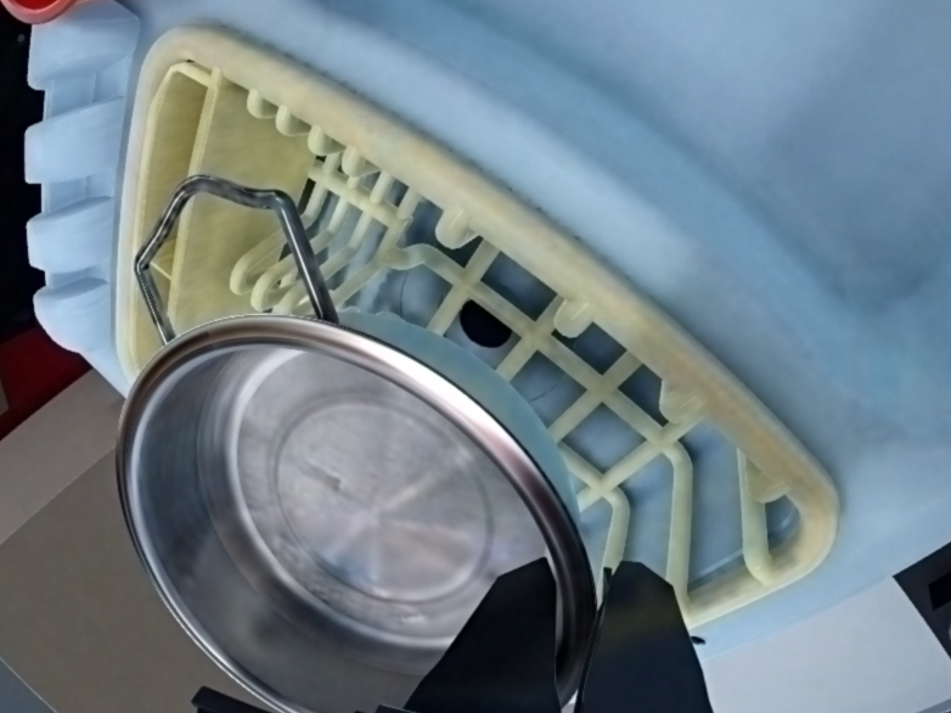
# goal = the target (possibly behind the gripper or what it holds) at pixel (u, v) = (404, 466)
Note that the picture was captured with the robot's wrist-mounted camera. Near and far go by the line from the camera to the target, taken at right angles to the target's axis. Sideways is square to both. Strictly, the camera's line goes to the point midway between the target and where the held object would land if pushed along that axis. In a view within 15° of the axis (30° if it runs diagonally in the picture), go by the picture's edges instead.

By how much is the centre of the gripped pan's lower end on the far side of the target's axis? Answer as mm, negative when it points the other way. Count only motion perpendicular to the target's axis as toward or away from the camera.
0.5
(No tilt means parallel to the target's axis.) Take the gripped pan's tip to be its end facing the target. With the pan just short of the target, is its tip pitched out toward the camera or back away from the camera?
Back away from the camera
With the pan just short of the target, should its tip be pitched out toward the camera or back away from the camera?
Out toward the camera
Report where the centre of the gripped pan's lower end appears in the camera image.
(376, 510)
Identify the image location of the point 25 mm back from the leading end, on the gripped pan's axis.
(321, 578)
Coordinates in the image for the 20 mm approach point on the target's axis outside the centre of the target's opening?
(362, 523)
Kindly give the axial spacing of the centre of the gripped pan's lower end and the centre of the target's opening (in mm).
14.8 mm
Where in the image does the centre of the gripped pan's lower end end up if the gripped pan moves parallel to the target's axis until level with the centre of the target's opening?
(406, 469)
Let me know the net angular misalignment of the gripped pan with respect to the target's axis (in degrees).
15°
